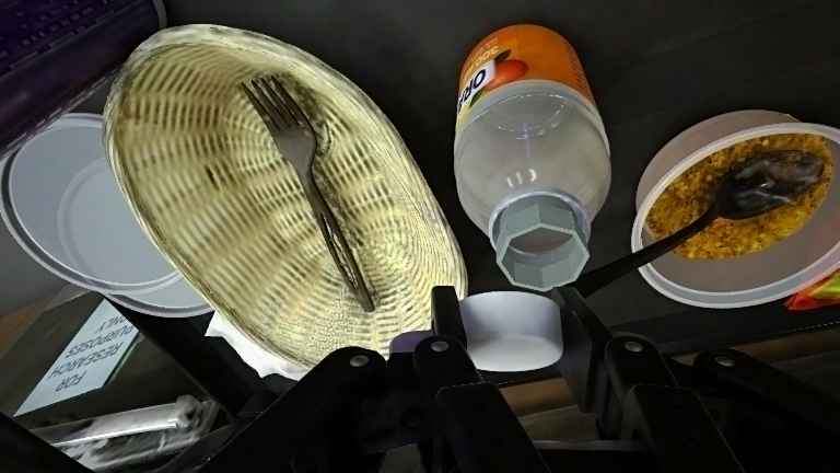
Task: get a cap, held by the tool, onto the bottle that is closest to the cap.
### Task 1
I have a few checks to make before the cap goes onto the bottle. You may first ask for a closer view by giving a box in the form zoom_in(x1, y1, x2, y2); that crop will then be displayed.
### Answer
zoom_in(330, 140, 630, 440)
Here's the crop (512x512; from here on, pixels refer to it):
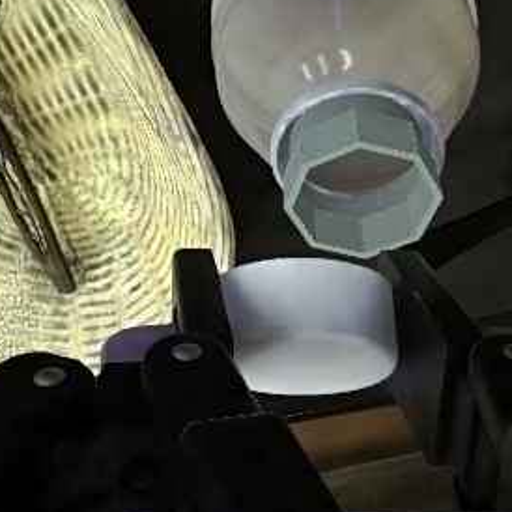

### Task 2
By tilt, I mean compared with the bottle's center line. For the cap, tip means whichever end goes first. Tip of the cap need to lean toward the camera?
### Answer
No

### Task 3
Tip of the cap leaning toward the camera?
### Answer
Yes

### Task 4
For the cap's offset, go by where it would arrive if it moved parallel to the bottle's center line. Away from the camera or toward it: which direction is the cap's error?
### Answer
Away from the camera.

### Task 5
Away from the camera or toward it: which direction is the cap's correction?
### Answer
Toward the camera.

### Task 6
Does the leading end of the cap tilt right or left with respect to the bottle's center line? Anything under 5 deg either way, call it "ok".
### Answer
ok

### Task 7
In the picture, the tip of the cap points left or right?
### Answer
right

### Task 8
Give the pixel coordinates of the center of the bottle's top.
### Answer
(363, 203)

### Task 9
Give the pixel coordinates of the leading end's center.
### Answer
(297, 295)

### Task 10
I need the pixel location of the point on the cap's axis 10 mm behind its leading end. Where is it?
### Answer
(299, 348)

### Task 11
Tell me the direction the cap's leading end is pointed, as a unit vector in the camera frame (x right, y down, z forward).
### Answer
[0.05, -0.87, 0.50]

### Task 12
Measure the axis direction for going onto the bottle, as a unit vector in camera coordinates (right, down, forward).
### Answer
[0.08, -0.62, 0.78]

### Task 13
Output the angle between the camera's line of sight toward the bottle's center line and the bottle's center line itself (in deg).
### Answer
41 deg

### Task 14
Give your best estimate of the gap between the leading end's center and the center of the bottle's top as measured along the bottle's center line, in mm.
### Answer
12.9 mm

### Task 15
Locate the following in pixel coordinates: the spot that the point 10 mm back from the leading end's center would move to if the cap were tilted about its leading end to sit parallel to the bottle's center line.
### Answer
(300, 337)

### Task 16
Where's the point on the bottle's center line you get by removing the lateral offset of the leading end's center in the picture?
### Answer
(370, 252)

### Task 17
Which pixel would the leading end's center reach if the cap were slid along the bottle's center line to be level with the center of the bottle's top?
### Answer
(294, 246)
